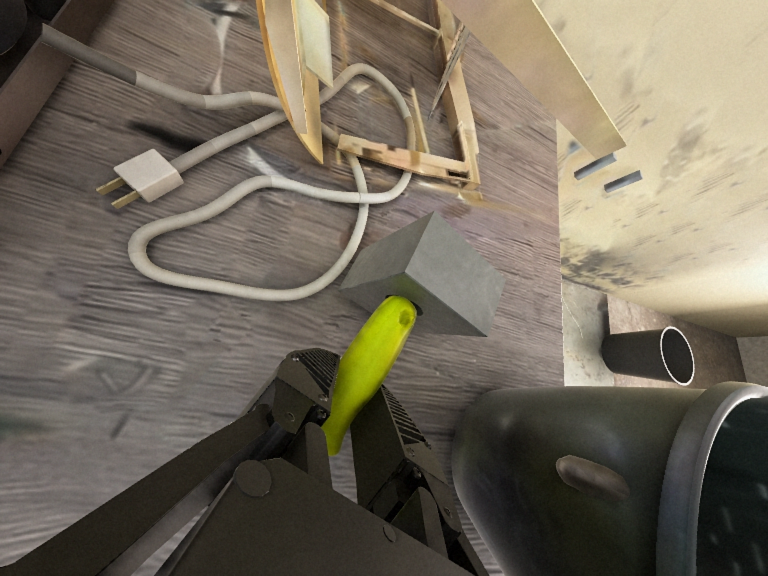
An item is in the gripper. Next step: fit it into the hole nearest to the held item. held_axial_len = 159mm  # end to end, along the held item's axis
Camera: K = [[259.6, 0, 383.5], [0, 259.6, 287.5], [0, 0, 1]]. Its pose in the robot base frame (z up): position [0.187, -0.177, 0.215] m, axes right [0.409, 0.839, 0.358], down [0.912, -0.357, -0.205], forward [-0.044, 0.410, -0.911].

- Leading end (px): [405, 300]
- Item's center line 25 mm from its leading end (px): [383, 335]
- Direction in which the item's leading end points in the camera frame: [0.54, -0.79, 0.31]

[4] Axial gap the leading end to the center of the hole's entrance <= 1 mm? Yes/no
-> Yes
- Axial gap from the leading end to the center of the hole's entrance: 0.7 mm
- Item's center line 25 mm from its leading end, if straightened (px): [388, 337]
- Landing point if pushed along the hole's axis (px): [406, 299]

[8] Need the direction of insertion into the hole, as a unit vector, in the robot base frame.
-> [-0.60, 0.80, 0.00]

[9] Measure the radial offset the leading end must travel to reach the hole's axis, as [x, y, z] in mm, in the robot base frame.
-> [3.1, 2.3, -10.7]

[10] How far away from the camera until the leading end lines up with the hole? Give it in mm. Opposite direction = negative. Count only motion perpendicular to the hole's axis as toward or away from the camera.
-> 11.3
